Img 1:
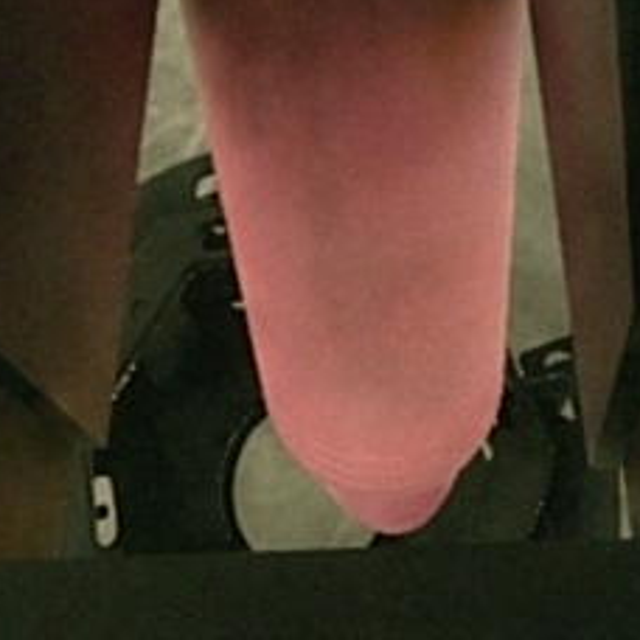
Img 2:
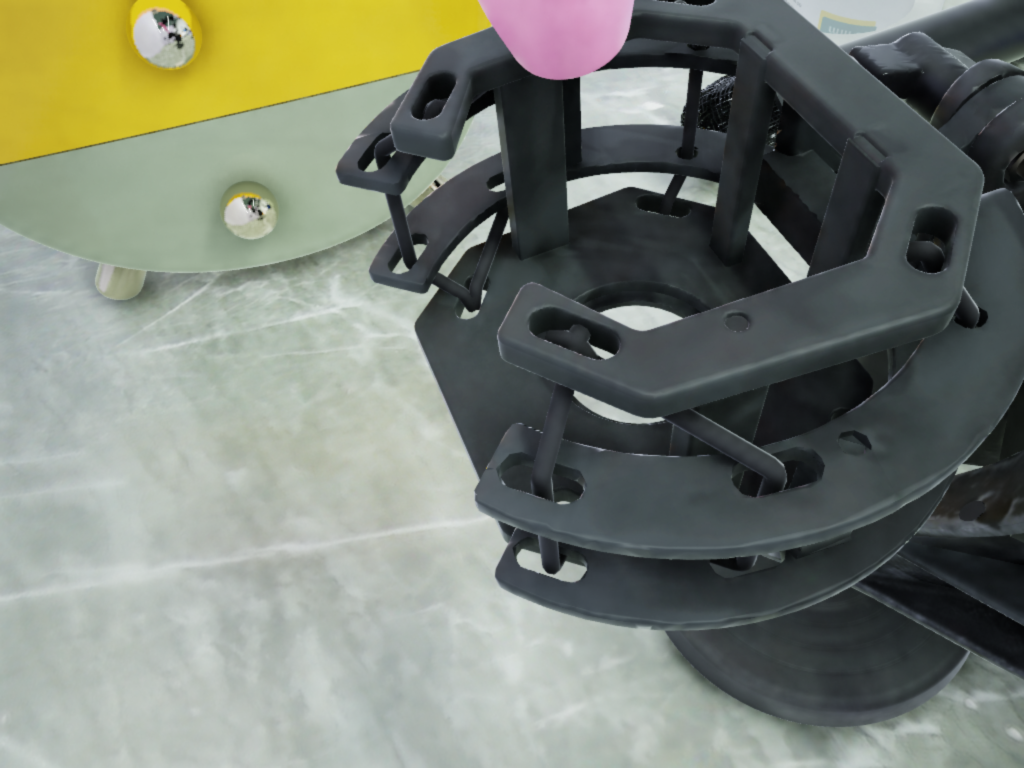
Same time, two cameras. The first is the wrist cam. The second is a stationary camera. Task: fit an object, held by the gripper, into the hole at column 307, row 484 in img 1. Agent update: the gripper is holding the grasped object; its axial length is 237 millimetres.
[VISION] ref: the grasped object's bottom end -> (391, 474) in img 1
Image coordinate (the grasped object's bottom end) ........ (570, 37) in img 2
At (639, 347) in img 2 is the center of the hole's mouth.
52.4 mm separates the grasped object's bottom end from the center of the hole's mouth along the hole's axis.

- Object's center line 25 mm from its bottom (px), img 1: (386, 404)
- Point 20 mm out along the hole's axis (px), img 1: (300, 468)
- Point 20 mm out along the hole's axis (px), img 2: (641, 269)
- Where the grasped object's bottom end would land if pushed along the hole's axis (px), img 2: (584, 293)
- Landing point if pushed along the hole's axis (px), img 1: (394, 515)
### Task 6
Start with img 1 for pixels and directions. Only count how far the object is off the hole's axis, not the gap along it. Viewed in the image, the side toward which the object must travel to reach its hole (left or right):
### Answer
Left
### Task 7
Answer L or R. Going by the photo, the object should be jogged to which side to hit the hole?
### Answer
L
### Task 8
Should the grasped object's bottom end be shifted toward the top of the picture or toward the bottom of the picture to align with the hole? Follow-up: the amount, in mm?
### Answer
4.7 mm up
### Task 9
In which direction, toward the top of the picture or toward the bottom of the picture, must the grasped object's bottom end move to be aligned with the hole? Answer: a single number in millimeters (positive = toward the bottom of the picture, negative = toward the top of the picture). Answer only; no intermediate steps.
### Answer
-4.7
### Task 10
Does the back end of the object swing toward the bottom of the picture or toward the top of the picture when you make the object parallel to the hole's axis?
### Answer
Down
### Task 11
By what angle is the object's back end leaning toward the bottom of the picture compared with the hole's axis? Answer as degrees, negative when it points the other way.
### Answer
-12.9
